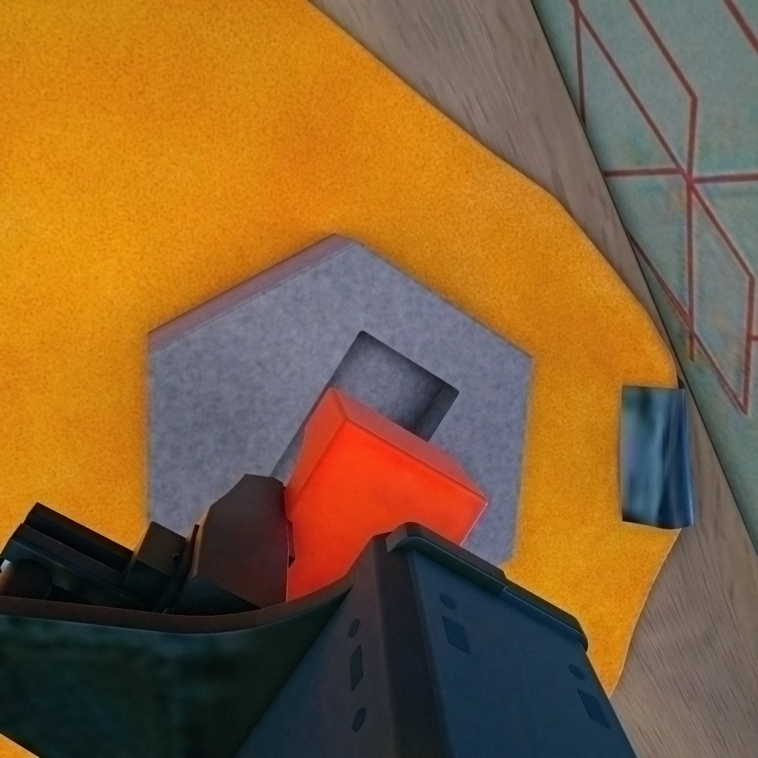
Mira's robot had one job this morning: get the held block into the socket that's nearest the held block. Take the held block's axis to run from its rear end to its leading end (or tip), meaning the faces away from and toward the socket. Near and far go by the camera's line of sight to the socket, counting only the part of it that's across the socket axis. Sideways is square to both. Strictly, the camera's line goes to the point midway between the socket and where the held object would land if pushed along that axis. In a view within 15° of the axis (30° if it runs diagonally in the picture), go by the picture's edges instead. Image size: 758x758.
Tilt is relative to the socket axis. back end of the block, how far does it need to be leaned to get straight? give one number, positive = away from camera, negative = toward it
+5°

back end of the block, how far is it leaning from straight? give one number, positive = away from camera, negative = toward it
-5°

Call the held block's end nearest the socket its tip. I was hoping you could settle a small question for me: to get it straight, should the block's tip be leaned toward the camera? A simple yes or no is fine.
Yes

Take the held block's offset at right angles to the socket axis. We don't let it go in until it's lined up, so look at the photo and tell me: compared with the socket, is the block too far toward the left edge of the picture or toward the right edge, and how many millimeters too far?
Toward the left edge, 13.9 mm

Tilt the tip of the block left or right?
Left
